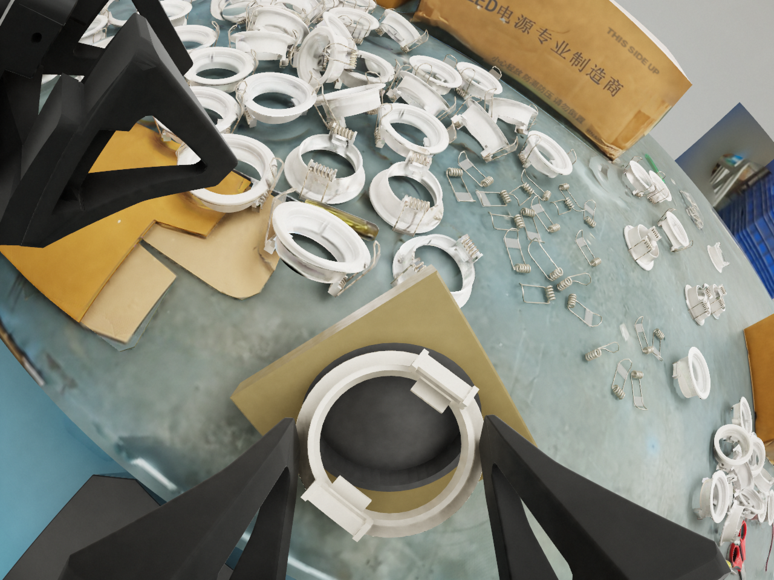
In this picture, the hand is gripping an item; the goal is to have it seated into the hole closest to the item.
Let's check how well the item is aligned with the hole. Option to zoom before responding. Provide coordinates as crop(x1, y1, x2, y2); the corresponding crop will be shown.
crop(250, 200, 630, 580)
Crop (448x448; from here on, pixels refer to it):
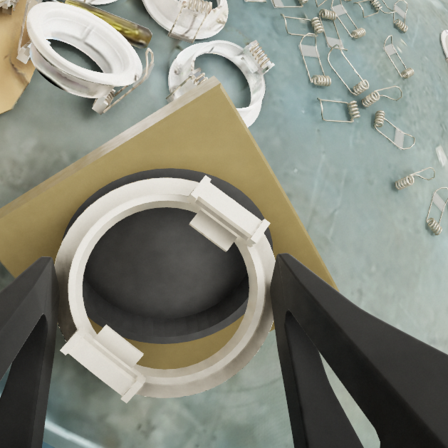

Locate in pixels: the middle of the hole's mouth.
[167, 267]

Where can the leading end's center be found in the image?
[165, 288]

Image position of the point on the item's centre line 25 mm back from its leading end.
[167, 290]

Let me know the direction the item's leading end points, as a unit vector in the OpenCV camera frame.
[-0.01, 0.39, 0.92]

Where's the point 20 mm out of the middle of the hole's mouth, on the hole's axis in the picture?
[170, 306]

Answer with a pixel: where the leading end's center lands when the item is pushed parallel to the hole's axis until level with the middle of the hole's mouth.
[162, 245]

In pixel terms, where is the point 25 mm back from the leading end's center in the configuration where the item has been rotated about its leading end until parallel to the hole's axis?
[170, 352]

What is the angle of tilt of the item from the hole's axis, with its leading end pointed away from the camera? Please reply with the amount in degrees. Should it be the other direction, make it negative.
36.1

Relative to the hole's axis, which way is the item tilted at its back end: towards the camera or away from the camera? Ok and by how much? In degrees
towards, 36.1°

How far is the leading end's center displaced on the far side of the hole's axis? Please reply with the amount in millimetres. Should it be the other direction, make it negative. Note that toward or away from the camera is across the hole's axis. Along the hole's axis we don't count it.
-8.6

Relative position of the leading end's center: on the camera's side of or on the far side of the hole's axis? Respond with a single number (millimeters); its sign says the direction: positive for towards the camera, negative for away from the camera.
8.6

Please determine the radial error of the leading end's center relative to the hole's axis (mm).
8.7 mm
